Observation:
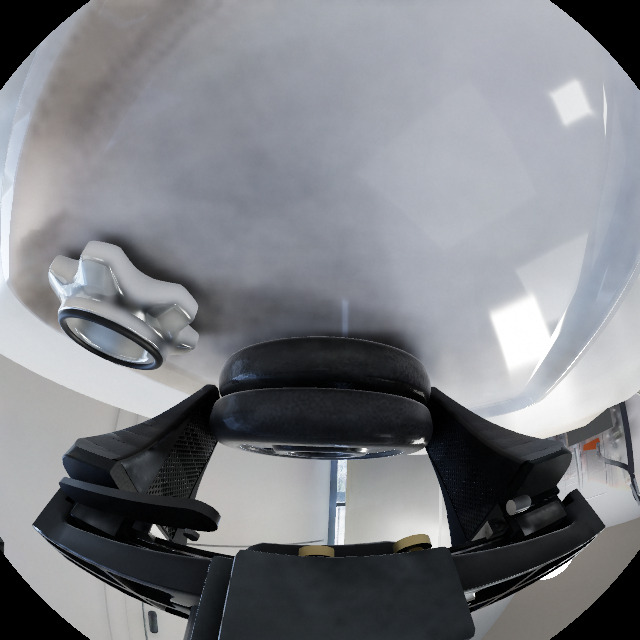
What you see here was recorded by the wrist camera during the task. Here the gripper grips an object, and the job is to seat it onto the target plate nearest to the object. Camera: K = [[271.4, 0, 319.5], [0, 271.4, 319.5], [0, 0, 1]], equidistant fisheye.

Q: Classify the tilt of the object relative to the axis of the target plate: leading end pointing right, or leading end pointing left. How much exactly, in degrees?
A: 0°
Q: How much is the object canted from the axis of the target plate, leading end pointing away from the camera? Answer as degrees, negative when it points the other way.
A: 1
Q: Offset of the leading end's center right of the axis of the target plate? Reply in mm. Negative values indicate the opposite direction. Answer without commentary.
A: -0.4
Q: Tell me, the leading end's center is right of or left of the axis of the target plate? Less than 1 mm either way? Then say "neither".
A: neither
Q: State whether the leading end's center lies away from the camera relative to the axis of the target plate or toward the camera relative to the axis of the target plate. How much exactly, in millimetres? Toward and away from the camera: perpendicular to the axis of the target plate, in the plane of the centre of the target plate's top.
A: Hard to tell from this view: probably between 8.0 mm toward and 1.0 mm away. I'd look again from closer, or from another side.
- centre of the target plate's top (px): (322, 412)
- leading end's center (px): (321, 418)
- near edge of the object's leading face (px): (322, 385)
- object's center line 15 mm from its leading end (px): (320, 452)
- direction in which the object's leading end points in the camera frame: [0.04, -0.84, 0.54]
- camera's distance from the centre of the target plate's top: 12.2 cm
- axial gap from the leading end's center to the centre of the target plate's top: 2.9 mm
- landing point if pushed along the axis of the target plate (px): (321, 412)
